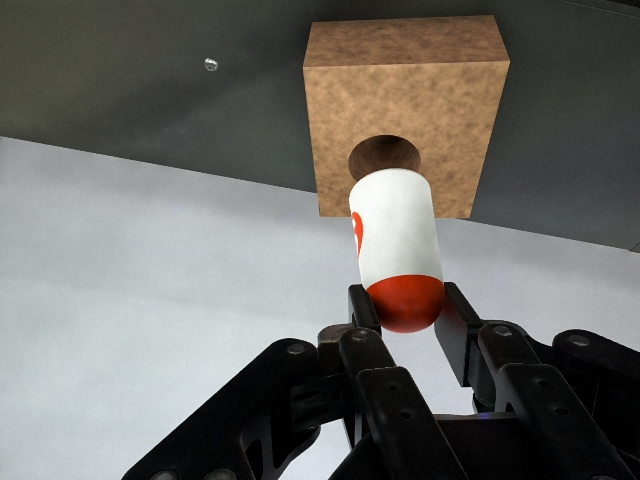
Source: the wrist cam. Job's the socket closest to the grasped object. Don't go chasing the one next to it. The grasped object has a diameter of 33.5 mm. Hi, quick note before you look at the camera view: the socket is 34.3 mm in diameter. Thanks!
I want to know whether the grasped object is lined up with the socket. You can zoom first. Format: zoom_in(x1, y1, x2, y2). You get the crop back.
zoom_in(260, 30, 630, 400)
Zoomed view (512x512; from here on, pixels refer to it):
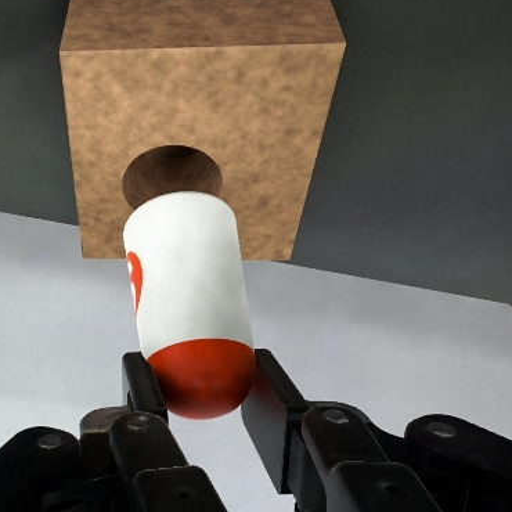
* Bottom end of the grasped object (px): (178, 223)
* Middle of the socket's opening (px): (171, 186)
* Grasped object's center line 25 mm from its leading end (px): (188, 293)
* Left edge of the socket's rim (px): (121, 187)
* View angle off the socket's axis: 40°
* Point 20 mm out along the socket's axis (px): (172, 226)
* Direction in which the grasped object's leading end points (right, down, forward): [-0.04, -0.85, 0.52]
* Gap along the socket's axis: 28.5 mm
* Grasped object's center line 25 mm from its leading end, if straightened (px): (179, 286)
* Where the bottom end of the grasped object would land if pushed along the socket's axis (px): (176, 163)
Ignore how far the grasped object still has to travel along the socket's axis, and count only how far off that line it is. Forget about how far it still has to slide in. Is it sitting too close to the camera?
Yes
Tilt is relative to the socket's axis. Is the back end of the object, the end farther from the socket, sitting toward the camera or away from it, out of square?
Away from it
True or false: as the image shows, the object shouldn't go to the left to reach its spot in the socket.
False
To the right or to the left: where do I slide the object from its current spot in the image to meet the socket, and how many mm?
To the left, 1.8 mm
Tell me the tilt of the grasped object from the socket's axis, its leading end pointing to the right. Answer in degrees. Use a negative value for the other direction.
-6
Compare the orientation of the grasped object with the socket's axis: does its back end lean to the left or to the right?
Right
